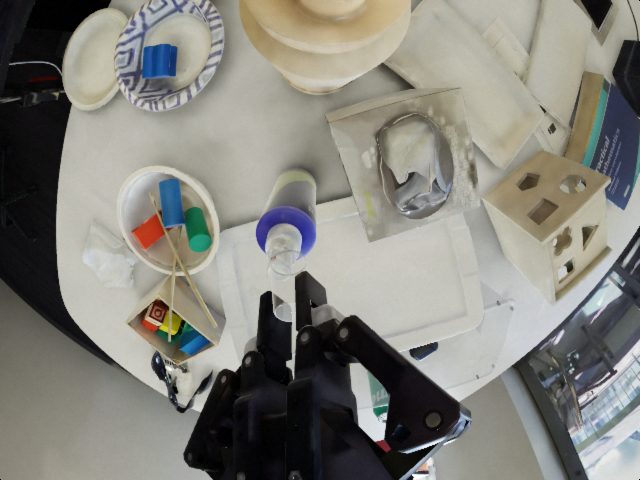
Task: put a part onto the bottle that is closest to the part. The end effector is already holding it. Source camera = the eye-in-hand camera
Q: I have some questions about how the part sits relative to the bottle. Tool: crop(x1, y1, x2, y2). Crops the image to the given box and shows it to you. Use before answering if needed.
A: crop(220, 210, 340, 330)
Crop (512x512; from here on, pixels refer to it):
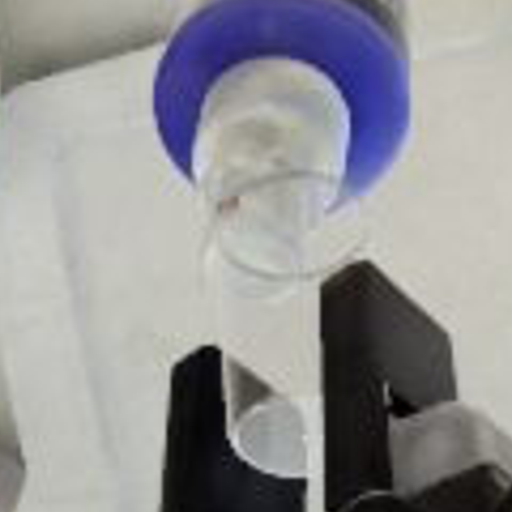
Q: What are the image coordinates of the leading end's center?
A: (292, 227)
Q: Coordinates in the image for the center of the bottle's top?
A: (250, 268)
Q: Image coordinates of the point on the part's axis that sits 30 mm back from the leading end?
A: (308, 394)
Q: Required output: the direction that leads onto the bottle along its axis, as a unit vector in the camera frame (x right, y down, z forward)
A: [-0.01, -0.47, 0.88]
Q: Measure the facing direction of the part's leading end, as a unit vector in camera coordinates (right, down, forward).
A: [-0.14, -0.66, 0.74]
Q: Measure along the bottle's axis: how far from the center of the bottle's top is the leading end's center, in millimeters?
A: 4.5 mm
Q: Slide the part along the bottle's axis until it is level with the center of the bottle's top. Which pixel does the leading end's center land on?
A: (295, 211)
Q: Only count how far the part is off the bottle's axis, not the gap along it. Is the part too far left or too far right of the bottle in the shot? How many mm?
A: Right, 5.2 mm
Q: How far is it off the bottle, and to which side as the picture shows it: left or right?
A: 5.2 mm to the right
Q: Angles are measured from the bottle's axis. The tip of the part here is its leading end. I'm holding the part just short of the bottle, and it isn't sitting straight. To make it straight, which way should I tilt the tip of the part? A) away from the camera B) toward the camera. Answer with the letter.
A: A
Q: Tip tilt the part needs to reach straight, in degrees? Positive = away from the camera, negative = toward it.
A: +12°
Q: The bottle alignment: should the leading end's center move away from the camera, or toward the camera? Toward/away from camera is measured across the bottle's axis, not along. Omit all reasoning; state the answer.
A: Away
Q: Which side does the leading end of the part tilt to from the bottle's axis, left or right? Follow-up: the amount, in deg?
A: Left, 10°
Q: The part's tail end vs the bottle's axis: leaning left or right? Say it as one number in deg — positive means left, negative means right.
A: -10
